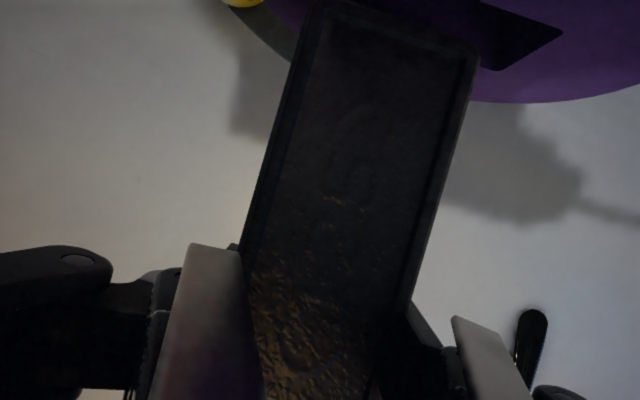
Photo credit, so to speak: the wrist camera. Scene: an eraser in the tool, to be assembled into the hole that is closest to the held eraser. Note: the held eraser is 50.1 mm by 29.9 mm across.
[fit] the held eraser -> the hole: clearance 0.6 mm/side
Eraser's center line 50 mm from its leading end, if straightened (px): (340, 192)
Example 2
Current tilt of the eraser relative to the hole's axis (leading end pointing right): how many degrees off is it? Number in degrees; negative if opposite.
-1
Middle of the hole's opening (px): (440, 25)
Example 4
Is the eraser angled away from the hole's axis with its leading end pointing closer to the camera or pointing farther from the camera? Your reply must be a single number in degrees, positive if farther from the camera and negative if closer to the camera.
0
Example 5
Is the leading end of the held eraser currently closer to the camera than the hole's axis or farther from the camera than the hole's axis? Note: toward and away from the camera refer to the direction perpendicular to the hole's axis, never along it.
Farther
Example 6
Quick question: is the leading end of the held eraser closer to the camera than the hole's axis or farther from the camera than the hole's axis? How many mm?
Farther, 12.7 mm
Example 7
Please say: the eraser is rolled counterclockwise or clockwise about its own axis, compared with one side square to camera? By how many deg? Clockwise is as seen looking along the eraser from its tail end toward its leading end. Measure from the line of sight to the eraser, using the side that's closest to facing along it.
Clockwise, 8°
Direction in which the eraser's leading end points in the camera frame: [0.28, -0.96, 0.00]
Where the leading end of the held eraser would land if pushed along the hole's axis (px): (389, 34)
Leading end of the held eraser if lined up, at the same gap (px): (439, 28)
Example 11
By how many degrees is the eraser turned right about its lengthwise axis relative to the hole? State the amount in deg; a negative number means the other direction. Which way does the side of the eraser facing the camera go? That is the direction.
1
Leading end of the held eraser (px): (388, 37)
